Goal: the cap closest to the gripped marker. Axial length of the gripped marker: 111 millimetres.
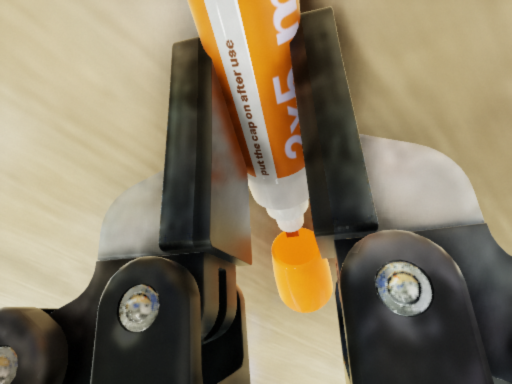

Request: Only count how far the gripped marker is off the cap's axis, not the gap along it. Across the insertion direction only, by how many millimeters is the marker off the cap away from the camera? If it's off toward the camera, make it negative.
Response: +3 mm

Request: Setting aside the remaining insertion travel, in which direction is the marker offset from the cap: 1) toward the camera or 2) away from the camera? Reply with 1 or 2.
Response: 2

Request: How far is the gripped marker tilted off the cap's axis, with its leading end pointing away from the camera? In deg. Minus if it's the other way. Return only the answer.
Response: 1
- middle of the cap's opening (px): (296, 246)
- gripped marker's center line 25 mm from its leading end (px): (279, 167)
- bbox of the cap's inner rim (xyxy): [274, 229, 318, 265]
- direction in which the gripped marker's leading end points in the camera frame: [0.21, 0.72, 0.66]
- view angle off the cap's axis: 37°
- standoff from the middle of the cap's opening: 3 mm
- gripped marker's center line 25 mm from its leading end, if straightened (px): (279, 166)
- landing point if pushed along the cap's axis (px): (294, 238)
